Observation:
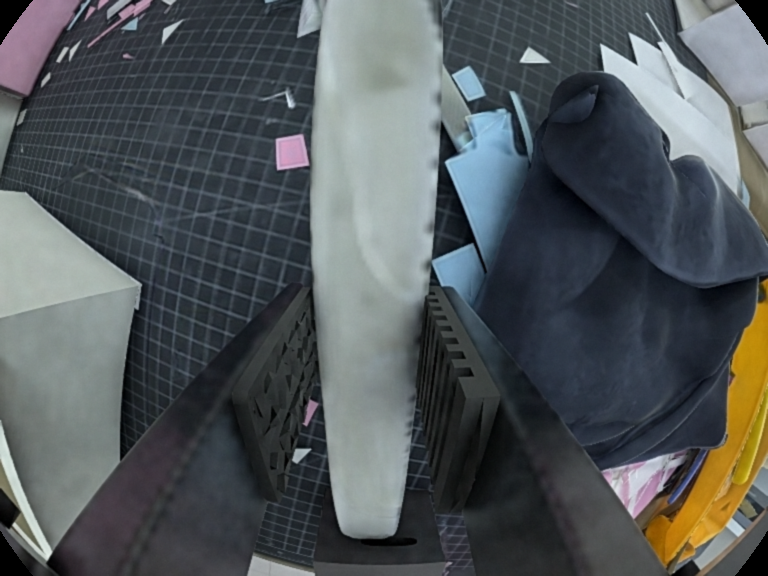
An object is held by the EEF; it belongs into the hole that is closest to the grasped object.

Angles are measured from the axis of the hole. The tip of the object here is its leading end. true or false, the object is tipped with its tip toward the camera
false
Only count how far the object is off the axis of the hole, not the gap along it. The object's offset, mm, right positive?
-9.3 mm
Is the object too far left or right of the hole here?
left
